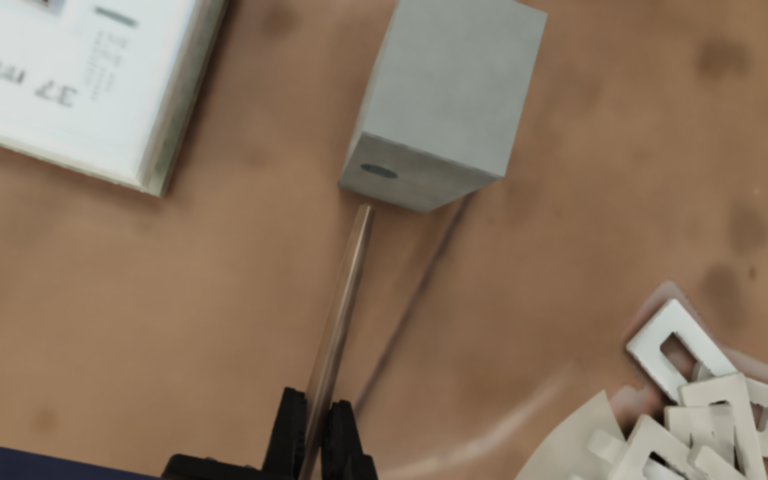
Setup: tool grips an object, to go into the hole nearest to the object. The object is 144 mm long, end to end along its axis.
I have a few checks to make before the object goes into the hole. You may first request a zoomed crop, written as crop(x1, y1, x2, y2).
crop(300, 150, 480, 330)
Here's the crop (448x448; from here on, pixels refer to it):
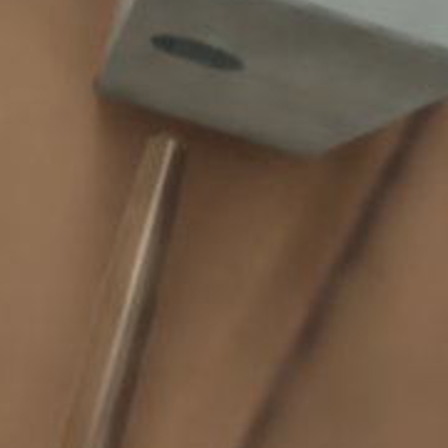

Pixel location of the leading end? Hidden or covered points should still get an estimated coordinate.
(172, 134)

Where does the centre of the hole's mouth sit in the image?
(198, 53)

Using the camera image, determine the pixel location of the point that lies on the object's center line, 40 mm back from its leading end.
(94, 430)

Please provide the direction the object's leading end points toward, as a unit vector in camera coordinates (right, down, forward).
[0.25, -0.96, 0.09]

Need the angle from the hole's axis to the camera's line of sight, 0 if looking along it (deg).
78 degrees

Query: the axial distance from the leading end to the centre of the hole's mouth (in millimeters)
10.5 mm

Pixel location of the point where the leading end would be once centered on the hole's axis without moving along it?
(176, 130)

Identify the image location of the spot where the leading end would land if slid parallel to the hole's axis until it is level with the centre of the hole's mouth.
(194, 59)

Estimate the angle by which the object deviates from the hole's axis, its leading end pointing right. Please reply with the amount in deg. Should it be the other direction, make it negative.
-1

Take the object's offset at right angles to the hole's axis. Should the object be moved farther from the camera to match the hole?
No
